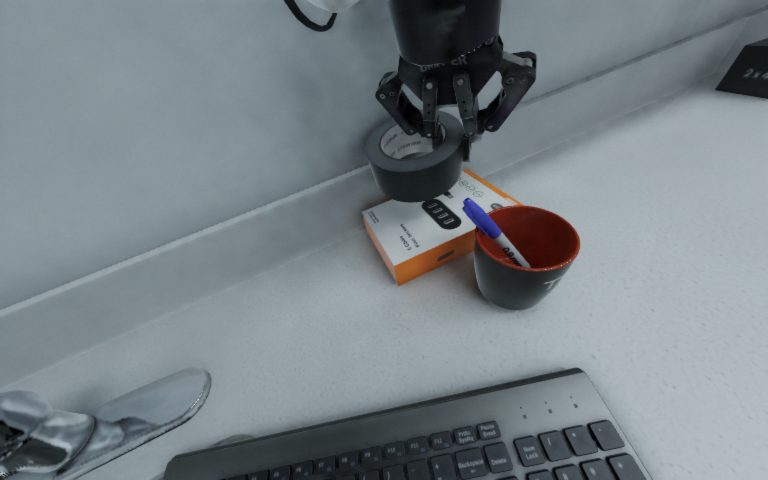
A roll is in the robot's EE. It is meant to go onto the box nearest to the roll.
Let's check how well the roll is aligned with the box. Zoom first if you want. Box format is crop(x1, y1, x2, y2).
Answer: crop(250, 80, 610, 440)
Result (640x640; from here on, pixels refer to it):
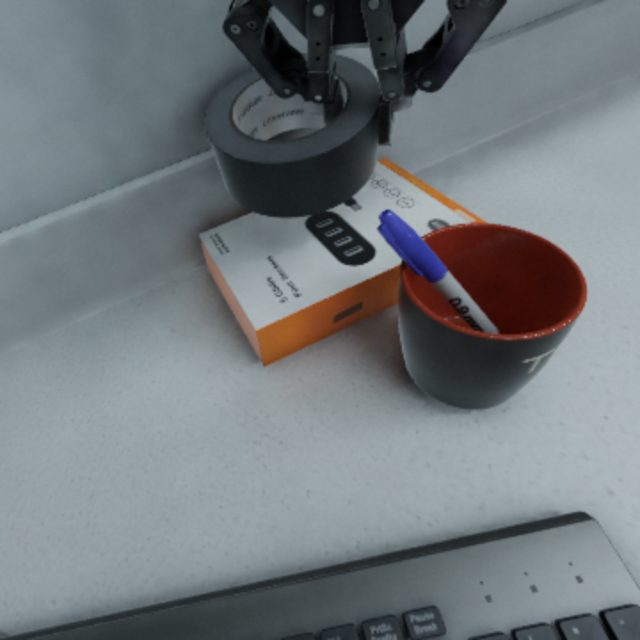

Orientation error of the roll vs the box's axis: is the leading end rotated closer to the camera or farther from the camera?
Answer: farther

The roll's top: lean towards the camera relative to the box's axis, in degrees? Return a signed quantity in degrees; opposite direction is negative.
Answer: +11.2

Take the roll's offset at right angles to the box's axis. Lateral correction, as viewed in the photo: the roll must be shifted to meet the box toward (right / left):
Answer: Right

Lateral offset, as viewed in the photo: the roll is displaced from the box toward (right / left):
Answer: Left

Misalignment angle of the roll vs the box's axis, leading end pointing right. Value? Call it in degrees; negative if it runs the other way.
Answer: +1.4

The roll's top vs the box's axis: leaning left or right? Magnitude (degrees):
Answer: 1.4° left

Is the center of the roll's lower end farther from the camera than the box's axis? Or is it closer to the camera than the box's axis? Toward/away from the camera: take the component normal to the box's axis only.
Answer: farther
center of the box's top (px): (331,229)
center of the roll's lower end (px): (297,160)
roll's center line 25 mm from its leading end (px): (293,133)
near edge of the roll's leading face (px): (300,218)
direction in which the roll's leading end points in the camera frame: [0.23, 0.54, 0.81]
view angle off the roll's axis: 49.1°
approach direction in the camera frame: [0.19, 0.69, 0.70]
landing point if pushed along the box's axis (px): (303,216)
